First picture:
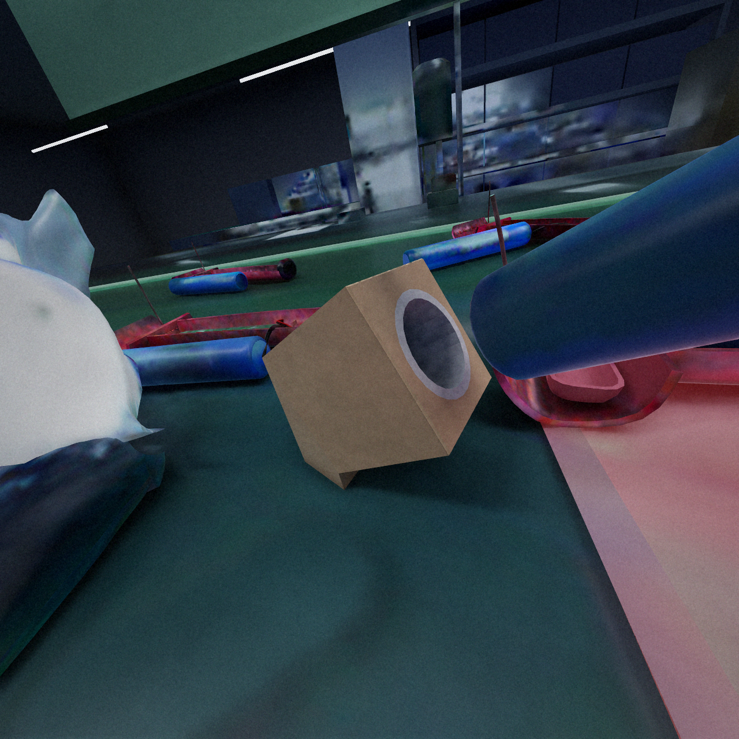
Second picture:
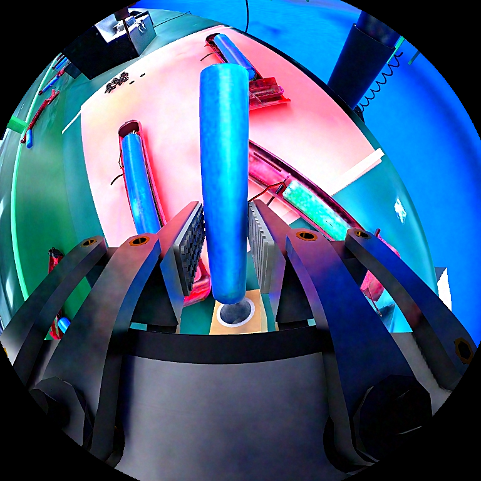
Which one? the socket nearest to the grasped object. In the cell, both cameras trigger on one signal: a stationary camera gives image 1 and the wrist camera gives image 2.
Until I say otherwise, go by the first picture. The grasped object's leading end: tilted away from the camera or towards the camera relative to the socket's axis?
Away
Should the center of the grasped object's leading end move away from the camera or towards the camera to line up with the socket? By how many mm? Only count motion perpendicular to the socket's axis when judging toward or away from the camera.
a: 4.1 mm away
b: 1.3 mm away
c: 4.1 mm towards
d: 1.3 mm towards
d
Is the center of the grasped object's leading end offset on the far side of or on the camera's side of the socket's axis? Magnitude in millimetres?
Far side, 1.3 mm
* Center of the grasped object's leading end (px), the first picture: (501, 328)
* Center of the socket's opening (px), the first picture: (436, 342)
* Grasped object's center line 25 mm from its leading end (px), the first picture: (639, 278)
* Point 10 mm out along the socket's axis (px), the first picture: (470, 325)
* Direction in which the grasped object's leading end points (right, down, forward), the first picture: [-0.51, 0.21, 0.83]
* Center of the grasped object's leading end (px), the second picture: (229, 294)
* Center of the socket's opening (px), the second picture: (235, 310)
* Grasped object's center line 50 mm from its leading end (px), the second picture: (226, 233)
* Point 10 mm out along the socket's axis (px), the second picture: (231, 302)
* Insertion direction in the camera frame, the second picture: [0.24, 0.85, 0.47]
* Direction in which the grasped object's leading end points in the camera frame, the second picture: [0.00, 0.88, 0.48]
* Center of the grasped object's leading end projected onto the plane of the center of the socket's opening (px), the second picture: (234, 307)
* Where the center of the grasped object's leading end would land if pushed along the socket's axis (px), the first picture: (444, 353)
